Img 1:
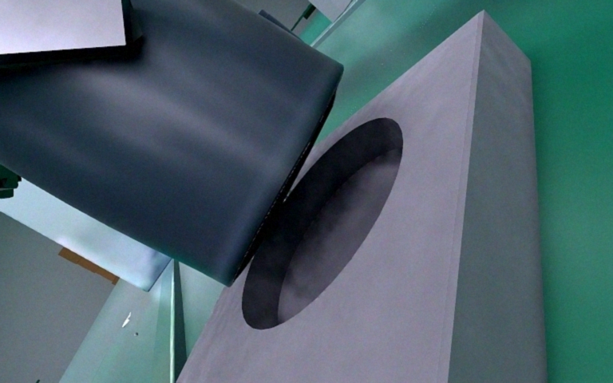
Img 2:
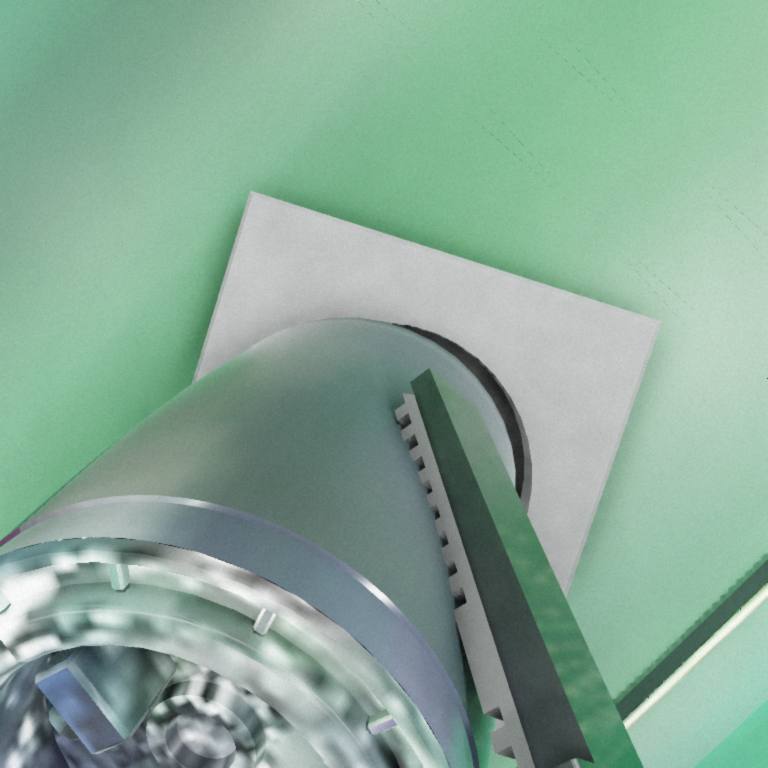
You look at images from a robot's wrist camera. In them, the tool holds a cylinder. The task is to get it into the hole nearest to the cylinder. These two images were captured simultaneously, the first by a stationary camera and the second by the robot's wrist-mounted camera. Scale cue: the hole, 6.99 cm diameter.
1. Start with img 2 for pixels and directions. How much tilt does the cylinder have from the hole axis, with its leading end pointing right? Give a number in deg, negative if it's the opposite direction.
8
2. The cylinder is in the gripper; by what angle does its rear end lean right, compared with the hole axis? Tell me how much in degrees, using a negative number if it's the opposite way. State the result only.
-8
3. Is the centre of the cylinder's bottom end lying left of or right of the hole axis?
Left
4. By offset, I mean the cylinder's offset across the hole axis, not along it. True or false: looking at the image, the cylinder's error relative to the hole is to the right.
False
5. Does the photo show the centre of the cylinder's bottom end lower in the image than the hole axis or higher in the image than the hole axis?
Higher
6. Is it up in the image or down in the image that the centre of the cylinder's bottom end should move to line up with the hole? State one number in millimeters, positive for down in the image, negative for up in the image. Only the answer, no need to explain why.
2.7
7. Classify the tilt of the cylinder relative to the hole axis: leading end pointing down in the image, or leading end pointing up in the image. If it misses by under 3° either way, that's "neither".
Up
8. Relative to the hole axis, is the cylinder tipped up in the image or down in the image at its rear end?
Down
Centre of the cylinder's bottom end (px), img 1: (294, 181)
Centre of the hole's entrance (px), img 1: (312, 214)
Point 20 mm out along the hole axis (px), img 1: (256, 175)
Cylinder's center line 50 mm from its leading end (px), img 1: (142, 97)
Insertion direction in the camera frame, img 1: [0.78, 0.56, 0.29]
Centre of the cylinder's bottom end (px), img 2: (354, 470)
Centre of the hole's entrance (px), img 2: (377, 475)
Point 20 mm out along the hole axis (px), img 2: (371, 492)
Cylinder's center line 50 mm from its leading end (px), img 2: (280, 601)
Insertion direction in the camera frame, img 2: [0.05, -0.06, 1.00]
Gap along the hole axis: 9.7 mm
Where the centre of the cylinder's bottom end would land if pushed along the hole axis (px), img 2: (358, 463)
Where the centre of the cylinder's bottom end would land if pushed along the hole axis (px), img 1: (319, 199)
